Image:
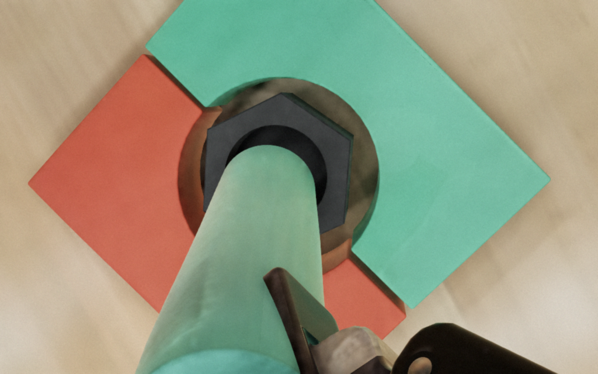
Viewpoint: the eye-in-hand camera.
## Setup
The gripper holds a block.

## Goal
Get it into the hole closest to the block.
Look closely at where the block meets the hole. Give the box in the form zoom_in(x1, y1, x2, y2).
zoom_in(90, 30, 380, 320)
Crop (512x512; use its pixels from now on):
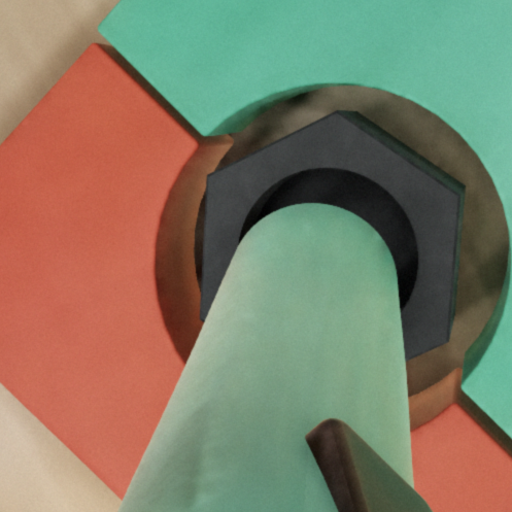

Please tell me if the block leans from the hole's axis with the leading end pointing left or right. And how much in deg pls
left, 6°

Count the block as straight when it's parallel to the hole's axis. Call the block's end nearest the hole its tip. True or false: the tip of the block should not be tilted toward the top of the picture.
True

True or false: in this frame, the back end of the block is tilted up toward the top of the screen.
False

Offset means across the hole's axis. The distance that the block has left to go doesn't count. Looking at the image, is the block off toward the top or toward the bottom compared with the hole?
It's off toward the bottom of the image.

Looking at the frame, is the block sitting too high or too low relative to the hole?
Too low
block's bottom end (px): [313, 283]
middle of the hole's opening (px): [327, 258]
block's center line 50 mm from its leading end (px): [300, 361]
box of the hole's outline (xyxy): [238, 168, 417, 347]
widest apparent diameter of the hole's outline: 183 px
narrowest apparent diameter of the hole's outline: 178 px
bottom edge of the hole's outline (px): [327, 348]
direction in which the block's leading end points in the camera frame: [0.00, -0.28, 0.96]

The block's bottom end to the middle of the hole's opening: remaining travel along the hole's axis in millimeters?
Hard to tell when looking along the axis: roughly 0 to 24 mm. A look from the side would settle it.
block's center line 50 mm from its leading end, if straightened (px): [270, 321]
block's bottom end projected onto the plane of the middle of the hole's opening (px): [318, 279]
